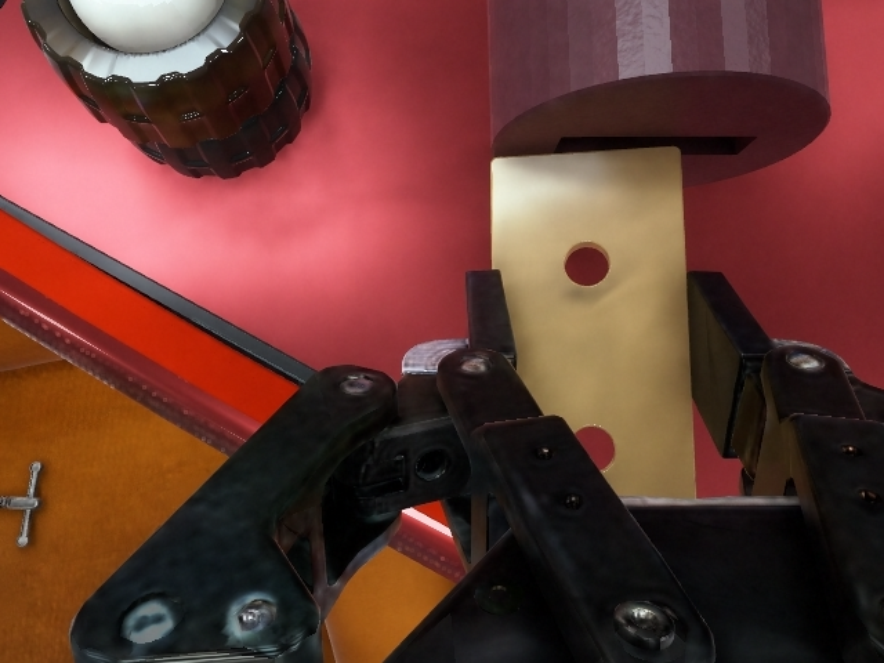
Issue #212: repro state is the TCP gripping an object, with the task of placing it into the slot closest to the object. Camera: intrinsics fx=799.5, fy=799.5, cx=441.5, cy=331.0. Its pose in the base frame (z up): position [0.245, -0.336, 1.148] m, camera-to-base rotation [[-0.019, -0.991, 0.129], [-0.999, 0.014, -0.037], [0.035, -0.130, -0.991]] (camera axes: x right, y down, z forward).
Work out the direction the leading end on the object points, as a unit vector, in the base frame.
[1.00, -0.01, 0.00]
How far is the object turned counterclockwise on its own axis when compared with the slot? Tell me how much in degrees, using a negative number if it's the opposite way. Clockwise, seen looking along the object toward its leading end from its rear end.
12
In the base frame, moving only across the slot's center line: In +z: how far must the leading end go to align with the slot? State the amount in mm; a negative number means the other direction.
3.2
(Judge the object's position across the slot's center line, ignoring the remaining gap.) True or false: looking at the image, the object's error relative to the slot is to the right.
False
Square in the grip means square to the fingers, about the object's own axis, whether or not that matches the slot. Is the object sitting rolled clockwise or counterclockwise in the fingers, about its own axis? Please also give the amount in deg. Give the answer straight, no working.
10° counterclockwise
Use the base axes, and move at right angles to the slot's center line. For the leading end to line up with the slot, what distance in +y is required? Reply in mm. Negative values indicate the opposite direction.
-14.4
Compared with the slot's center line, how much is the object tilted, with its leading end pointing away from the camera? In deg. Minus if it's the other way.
0
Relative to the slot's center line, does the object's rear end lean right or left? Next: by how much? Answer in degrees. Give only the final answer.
1° left
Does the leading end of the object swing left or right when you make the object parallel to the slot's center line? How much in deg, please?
1° left
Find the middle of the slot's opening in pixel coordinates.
[652, 146]
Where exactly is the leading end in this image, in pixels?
[583, 158]
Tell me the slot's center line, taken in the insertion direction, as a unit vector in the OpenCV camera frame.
[-0.02, -0.99, 0.13]
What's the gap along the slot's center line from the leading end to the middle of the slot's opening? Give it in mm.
1.6 mm
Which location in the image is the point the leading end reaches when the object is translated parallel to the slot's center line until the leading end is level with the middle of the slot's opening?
[583, 151]
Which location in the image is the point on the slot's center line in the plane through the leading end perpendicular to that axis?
[653, 153]
